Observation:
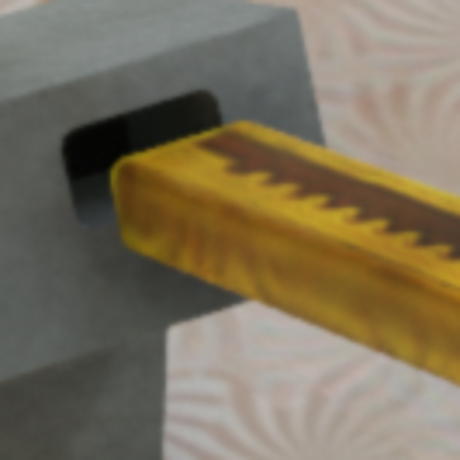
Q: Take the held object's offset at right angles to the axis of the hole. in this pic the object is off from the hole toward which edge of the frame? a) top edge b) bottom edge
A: b
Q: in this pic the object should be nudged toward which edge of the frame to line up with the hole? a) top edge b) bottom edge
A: a
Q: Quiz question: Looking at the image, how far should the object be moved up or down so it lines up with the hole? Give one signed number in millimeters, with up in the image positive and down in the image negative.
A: +1.2 mm
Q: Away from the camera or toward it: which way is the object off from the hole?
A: away
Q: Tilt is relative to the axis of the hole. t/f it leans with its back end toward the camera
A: false
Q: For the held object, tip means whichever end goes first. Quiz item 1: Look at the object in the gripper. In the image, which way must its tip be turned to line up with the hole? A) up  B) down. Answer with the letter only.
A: B
